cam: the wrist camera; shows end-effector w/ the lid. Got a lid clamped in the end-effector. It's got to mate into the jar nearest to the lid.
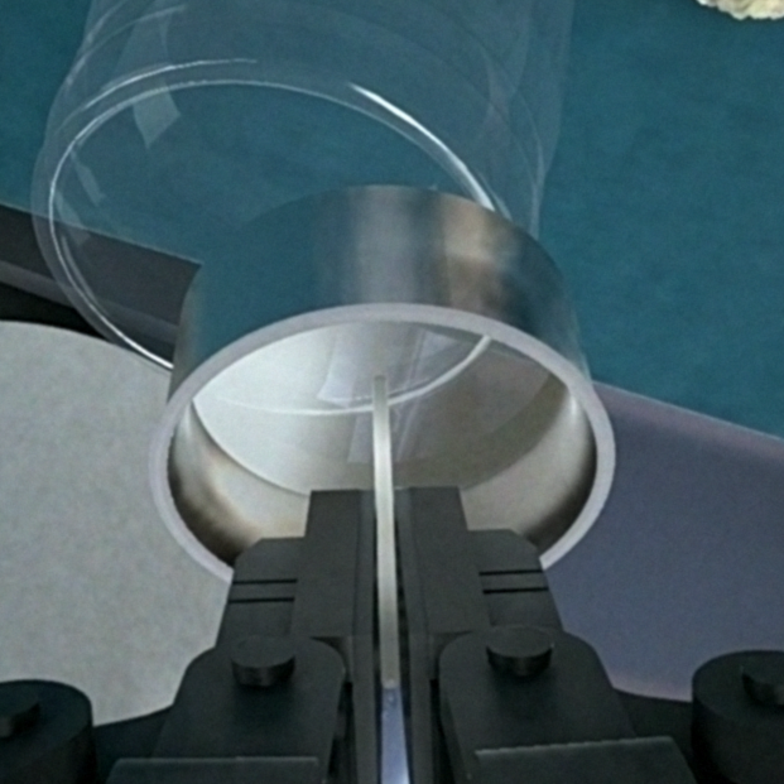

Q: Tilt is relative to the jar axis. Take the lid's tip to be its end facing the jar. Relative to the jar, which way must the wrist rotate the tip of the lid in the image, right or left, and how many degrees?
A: Right, 9 degrees
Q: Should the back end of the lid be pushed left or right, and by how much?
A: Left, 9°
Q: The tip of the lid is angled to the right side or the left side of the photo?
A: It is angled to the left side.
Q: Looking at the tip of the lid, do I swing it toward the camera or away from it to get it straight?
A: Toward
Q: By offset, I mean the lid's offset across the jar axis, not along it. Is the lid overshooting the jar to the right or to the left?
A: right
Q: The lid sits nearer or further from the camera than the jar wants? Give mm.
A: Further, 1 mm.
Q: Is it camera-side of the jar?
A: No.
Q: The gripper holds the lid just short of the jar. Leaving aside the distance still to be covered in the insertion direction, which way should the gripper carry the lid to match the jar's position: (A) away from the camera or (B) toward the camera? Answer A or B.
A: B
